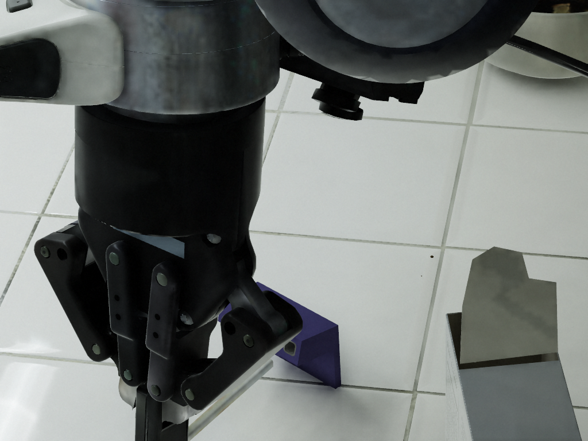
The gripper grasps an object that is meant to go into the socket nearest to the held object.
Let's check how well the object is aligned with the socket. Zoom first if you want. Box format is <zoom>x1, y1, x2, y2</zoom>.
<zoom>220, 300, 320, 400</zoom>
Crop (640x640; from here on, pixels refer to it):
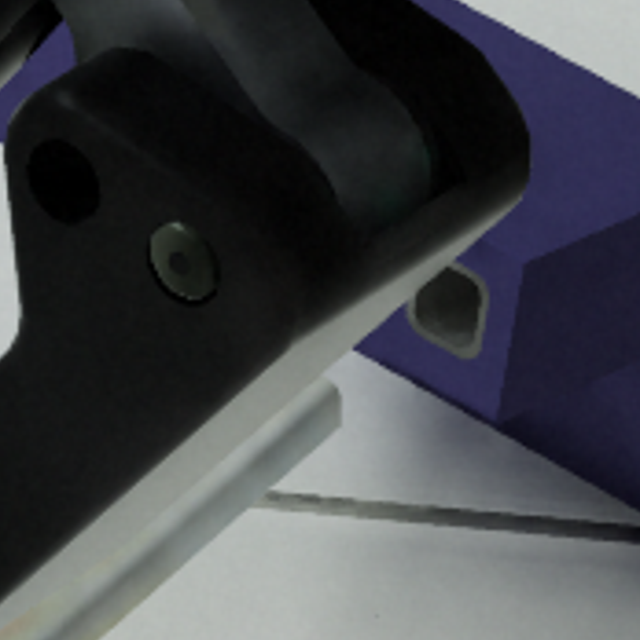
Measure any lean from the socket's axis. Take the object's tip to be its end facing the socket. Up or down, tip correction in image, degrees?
Down 15°
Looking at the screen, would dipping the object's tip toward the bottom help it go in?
Yes
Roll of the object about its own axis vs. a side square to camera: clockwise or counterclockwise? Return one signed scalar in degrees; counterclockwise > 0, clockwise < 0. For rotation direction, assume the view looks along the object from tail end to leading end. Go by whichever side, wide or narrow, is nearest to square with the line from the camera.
35
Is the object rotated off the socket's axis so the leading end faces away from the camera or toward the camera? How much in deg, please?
Toward, 7°
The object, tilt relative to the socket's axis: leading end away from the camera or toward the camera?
Toward
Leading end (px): [314, 396]
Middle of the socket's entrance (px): [447, 304]
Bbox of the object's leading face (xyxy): [287, 359, 342, 434]
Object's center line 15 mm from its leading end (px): [188, 509]
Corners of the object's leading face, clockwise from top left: [287, 359], [340, 385], [342, 434], [289, 408]
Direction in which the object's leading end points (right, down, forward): [0.60, -0.50, 0.63]
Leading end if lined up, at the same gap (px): [302, 367]
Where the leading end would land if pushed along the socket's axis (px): [459, 333]
